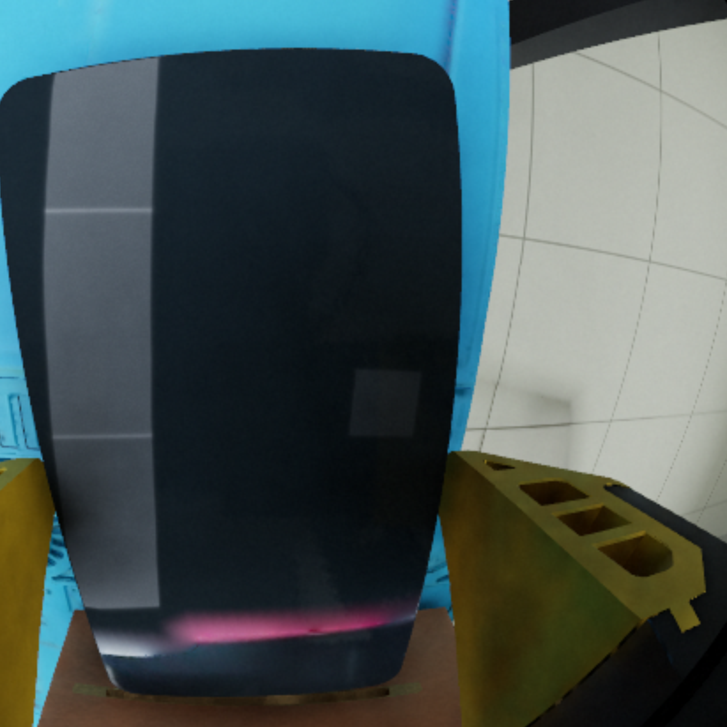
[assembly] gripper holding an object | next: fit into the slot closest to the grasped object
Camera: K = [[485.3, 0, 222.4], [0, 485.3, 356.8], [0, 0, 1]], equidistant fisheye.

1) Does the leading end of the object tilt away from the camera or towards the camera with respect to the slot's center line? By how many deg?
Towards, 3 degrees

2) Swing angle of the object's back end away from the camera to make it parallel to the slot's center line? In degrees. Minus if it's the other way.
-3

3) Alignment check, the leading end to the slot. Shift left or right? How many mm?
Left, 1 mm

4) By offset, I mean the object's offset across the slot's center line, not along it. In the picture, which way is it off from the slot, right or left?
right

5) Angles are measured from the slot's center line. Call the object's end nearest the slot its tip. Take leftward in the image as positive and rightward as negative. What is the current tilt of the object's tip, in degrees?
-5°

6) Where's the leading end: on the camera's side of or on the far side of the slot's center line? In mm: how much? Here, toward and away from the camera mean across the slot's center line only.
Far side, 1 mm
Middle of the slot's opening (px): (249, 700)
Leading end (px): (255, 694)
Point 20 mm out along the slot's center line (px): (253, 664)
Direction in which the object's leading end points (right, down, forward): [0.06, 0.96, 0.28]
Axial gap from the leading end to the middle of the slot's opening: 3 mm
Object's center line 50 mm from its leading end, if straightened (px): (268, 579)
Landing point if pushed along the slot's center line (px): (255, 699)
